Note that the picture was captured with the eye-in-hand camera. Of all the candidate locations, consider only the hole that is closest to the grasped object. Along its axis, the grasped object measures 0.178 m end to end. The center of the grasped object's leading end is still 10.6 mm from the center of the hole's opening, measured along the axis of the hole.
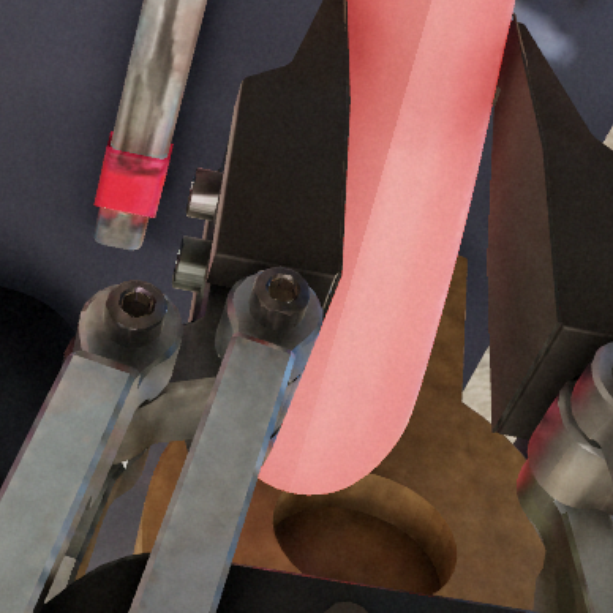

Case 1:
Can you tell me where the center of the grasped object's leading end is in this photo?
(294, 466)

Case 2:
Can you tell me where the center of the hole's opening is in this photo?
(365, 534)

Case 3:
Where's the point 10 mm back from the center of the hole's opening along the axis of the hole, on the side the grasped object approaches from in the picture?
(379, 497)

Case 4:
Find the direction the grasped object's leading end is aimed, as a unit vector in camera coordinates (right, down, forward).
[-0.23, 0.90, 0.38]

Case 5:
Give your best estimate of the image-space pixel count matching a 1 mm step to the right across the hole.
6.0

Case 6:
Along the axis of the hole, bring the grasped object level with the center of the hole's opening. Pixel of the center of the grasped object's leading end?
(281, 506)

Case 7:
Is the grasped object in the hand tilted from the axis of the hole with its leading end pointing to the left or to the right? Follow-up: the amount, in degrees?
Right, 2 degrees

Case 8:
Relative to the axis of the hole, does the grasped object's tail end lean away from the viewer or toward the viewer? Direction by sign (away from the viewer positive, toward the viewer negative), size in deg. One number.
8

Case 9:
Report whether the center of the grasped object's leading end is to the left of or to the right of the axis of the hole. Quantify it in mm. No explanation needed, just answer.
Left, 15 mm
